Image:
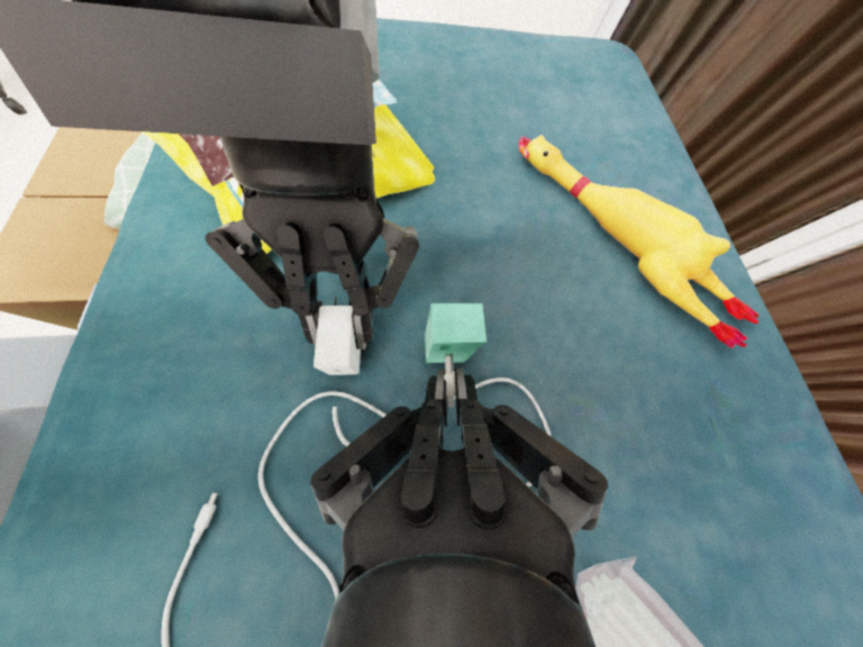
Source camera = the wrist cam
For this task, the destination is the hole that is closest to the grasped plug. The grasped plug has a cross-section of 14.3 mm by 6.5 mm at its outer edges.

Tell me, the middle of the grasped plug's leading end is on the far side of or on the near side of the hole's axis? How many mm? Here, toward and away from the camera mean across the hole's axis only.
Hard to tell from this view: somewhere between 5 mm to the near side and 10 mm to the far side. A closer look or another angle would help.
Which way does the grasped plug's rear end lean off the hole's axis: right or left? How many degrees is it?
1 degree left
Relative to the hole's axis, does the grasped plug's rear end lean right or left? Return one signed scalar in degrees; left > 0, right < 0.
1
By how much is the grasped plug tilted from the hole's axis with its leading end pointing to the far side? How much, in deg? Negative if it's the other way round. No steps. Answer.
-20
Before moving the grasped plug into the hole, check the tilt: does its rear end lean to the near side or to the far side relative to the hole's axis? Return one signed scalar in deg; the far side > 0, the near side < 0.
20
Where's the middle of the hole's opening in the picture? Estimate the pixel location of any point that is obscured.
(446, 347)
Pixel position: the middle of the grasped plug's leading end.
(448, 355)
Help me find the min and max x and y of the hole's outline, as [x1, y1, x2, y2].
[439, 344, 453, 350]
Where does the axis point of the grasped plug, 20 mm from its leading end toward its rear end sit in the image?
(450, 383)
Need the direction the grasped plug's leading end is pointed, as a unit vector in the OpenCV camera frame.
[-0.04, -1.00, -0.03]
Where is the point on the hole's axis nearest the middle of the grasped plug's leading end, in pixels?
(446, 356)
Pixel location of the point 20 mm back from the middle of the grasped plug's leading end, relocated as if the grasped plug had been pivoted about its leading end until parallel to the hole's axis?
(450, 383)
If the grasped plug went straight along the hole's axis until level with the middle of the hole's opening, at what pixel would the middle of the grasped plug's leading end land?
(448, 346)
